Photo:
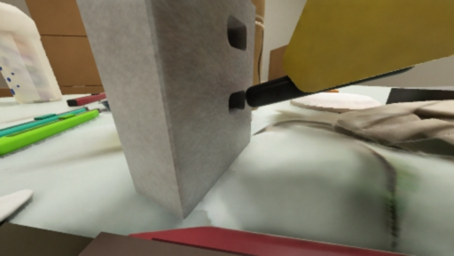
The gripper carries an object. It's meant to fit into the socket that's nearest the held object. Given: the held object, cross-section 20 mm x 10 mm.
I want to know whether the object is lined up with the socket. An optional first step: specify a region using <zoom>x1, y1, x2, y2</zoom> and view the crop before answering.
<zoom>210, 30, 320, 140</zoom>
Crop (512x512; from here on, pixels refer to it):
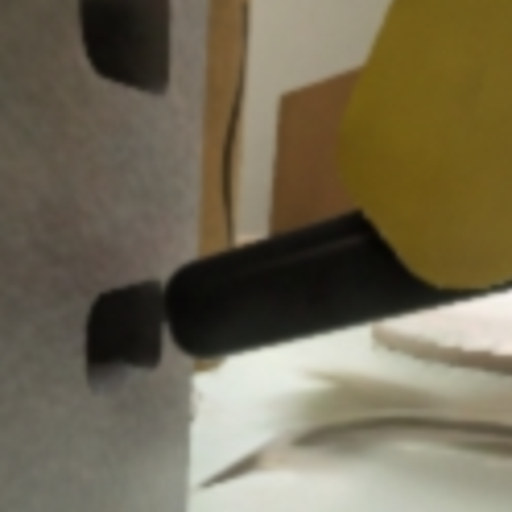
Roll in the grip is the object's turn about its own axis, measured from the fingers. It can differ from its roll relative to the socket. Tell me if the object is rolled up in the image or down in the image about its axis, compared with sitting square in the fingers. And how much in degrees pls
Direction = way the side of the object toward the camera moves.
Down, 5°
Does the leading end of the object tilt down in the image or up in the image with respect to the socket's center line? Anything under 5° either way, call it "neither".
Down
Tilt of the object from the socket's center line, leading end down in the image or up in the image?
Down
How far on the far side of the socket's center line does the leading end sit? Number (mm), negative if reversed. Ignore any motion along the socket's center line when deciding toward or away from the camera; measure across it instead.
2.2
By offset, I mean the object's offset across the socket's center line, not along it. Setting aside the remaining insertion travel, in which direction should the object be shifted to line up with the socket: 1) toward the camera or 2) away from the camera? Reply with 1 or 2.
1
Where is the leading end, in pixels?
x=184, y=312
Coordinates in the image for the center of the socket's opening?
x=128, y=336
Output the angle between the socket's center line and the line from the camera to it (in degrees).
66°
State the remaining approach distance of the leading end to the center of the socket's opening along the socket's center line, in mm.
5.4 mm
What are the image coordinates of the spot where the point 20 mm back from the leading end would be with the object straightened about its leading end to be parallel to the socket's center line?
x=383, y=323
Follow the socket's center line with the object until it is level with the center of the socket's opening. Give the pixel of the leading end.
x=138, y=310
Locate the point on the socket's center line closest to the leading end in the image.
x=175, y=339
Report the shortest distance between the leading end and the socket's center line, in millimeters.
3.7 mm
